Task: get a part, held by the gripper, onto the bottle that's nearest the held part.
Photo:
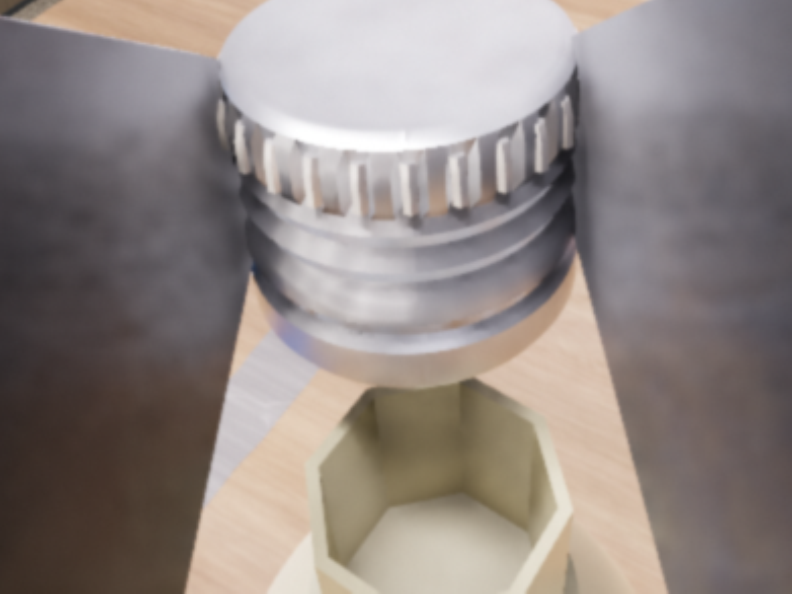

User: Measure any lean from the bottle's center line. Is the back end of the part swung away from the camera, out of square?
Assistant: Yes

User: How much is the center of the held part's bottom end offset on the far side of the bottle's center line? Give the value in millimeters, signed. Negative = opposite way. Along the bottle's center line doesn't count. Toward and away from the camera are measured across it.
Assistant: 17

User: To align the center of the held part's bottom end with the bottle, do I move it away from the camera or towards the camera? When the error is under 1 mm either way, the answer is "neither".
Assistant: Towards
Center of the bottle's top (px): (436, 487)
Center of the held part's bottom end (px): (417, 270)
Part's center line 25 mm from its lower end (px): (400, 69)
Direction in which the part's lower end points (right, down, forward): [0.04, 0.83, 0.56]
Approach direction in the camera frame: [0.02, 0.75, 0.66]
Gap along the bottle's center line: 14 mm
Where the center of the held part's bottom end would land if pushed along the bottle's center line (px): (423, 348)
